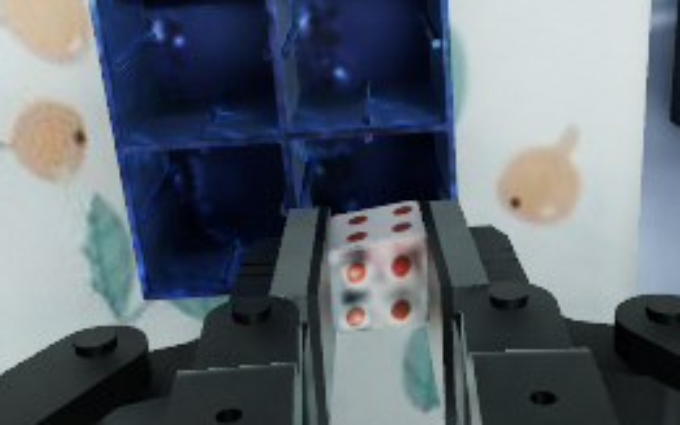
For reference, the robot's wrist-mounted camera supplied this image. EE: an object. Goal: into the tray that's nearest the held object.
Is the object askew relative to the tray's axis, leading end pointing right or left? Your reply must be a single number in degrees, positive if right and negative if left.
0
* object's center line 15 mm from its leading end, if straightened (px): (379, 282)
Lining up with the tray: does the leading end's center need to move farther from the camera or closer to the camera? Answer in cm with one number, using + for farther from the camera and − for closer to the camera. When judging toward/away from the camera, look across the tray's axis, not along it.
-0.22
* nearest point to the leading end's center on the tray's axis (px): (374, 234)
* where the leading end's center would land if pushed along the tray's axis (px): (375, 221)
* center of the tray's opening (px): (373, 210)
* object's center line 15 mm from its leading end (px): (379, 283)
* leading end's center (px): (376, 245)
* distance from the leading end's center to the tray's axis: 0.22 cm
